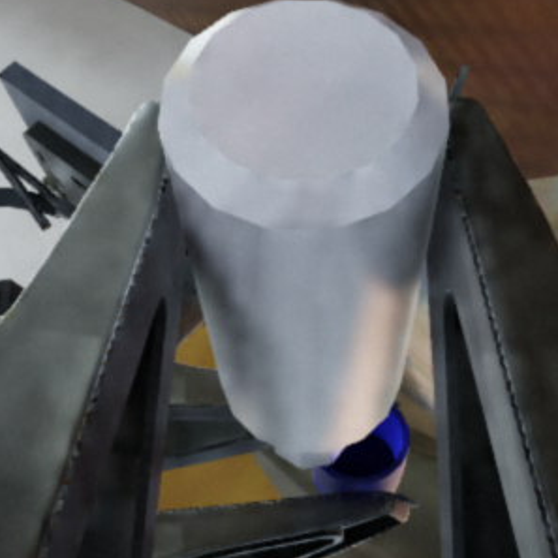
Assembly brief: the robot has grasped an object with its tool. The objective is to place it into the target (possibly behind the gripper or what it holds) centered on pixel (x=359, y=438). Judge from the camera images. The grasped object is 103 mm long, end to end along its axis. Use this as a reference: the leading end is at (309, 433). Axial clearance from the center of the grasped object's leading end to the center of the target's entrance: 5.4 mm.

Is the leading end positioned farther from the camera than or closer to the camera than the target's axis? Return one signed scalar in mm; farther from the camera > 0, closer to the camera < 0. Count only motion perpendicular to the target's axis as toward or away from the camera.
-0.9

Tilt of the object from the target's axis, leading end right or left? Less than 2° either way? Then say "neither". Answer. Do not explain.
neither
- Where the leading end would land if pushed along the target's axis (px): (310, 441)
